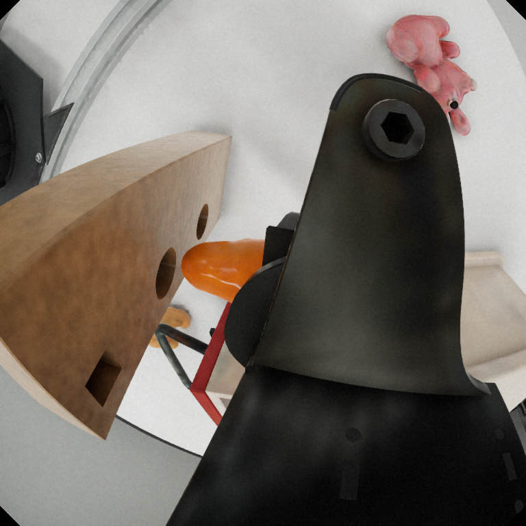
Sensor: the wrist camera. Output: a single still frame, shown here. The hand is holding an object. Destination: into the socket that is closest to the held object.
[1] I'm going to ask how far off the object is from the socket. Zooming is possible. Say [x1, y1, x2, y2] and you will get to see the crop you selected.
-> [110, 160, 250, 300]
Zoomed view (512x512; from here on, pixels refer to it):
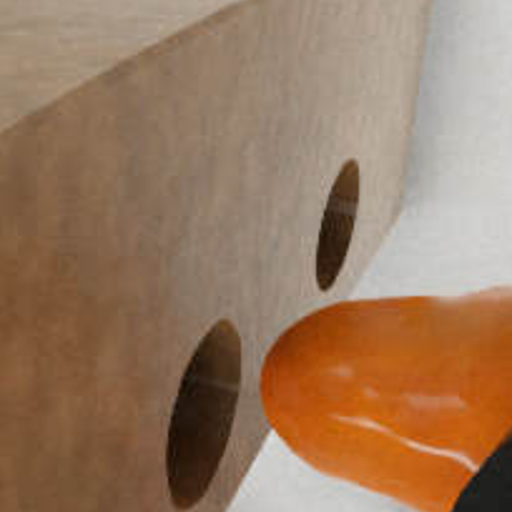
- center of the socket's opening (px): (205, 415)
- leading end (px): (261, 373)
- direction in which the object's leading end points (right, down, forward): [-0.97, -0.17, -0.19]
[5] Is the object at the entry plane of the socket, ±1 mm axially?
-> no
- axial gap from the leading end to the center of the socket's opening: 6 mm
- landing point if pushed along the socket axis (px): (198, 357)
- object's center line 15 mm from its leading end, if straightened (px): (419, 412)
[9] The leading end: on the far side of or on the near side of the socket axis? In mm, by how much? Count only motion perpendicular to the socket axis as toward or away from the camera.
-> near side, 6 mm
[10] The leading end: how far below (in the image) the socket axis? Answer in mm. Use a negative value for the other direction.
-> -5
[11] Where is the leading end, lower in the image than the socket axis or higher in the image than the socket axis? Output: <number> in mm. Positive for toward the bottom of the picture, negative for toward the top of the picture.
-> -5
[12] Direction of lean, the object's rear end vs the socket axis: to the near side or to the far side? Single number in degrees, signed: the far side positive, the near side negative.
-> 9
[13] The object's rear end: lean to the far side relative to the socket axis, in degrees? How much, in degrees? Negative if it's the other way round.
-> 9
